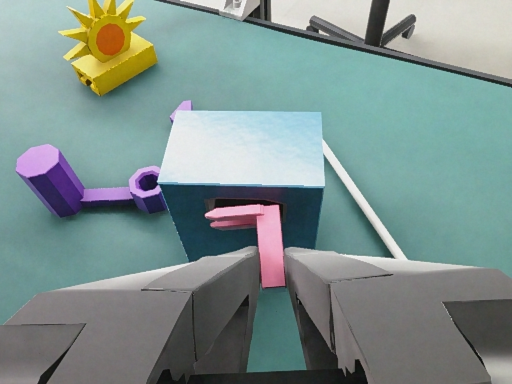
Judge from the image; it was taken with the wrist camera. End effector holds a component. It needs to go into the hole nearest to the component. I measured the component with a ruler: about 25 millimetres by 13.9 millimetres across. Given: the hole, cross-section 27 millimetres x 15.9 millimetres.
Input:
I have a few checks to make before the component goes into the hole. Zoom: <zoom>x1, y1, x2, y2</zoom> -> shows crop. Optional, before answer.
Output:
<zoom>160, 120, 310, 270</zoom>
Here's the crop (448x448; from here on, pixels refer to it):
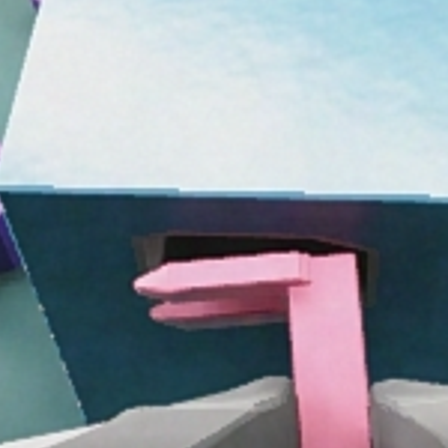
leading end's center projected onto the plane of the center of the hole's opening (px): (252, 249)
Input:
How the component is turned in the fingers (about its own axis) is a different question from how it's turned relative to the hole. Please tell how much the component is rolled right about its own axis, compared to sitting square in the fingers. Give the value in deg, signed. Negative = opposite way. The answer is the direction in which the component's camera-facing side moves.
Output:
0
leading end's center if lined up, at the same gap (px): (254, 303)
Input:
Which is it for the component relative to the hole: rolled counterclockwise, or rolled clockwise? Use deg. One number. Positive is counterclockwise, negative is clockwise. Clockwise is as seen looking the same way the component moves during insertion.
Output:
2
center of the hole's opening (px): (257, 274)
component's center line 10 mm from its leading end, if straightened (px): (241, 352)
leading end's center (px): (249, 278)
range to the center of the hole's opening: 14.6 cm
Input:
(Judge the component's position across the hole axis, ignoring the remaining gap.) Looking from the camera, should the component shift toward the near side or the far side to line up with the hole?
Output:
Far side
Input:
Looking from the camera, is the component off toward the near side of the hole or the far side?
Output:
Near side
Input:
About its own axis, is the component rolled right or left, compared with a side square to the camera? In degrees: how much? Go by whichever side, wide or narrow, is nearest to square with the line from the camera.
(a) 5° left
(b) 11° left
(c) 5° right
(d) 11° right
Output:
a
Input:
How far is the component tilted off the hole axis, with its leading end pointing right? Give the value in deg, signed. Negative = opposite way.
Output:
-8
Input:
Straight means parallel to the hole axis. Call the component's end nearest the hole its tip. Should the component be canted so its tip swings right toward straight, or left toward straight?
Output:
Right
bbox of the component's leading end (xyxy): [135, 252, 356, 304]
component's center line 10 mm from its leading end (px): (253, 360)
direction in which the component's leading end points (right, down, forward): [-0.06, -0.91, 0.41]
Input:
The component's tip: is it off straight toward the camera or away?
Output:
Toward, by 12°.
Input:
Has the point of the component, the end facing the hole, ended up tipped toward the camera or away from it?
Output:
Toward the camera
